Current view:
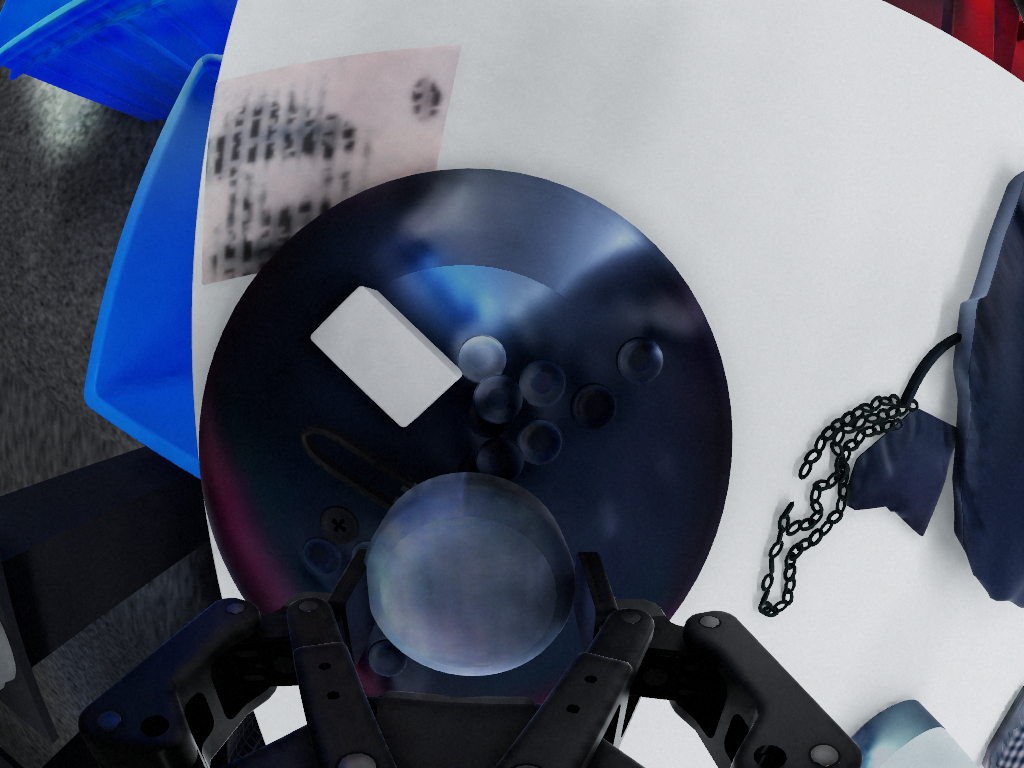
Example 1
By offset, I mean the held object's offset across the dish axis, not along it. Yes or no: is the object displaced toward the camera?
No
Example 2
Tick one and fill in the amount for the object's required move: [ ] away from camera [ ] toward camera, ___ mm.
Toward camera, 10.4 mm
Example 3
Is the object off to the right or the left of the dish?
It's off to the right.
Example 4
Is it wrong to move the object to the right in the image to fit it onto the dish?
Yes
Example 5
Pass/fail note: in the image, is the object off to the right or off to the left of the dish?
Off to the right
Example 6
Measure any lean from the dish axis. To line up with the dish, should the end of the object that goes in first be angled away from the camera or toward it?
toward
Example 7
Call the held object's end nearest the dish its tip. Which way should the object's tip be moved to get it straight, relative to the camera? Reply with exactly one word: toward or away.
toward
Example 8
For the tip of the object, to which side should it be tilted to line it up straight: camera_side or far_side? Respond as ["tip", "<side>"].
["tip", "camera_side"]
